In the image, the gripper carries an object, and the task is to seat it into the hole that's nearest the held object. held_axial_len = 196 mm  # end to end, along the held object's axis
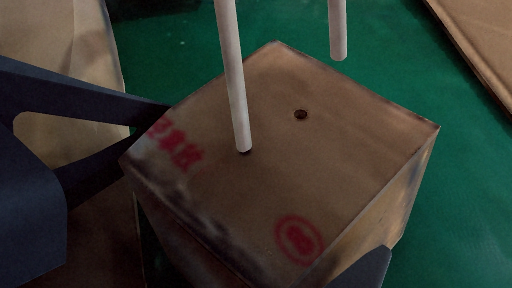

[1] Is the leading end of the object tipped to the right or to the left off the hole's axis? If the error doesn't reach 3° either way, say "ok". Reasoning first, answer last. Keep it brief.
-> Leading end at [338, 57]
10 mm back along its center line: [337, 28]
If it were straight, that would be at [342, 28]
The difference has a component of 4.9 px to the left
At about 3.69 px/mm, that's 4.9 / 3.69 = 1.3 mm
Its rear end leans asin(1.3 / 10) = 7° that way, so its leading end points to the right
=> Right
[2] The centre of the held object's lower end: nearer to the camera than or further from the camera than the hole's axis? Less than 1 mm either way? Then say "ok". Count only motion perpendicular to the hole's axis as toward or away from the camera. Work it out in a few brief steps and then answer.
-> Leading end at [338, 57], hole at [300, 114]
Gap along the axis ≈ 22.3 mm
Pushed straight in, it lands at [331, 111]
Its miss has a component of 5.2 px further from the camera
Scale that way ≈ 2.16 px/mm
Offset = 5.2 / 2.16 = 2.4 mm
=> Further
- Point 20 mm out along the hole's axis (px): [303, 66]
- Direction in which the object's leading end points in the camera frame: [0.16, 0.67, 0.72]
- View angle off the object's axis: 53°
